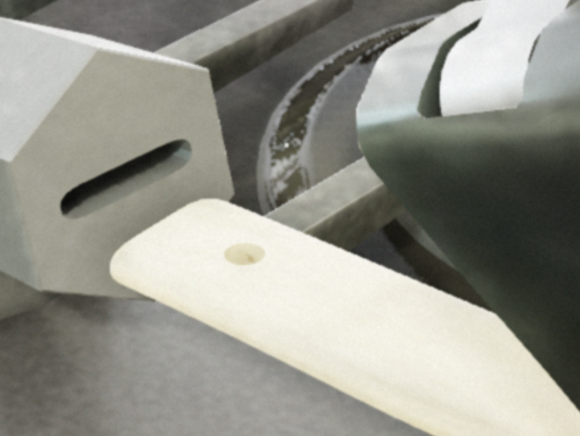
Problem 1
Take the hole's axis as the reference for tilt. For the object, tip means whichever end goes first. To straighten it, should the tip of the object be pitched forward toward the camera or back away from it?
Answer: The tip should be pitched back away from the camera.
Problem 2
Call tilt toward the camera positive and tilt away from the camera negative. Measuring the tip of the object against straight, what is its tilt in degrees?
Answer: +14°
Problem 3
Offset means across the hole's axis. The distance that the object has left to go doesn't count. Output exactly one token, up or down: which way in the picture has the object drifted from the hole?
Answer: down
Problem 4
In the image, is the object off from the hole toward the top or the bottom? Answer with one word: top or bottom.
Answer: bottom
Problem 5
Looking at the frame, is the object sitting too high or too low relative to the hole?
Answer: Too low
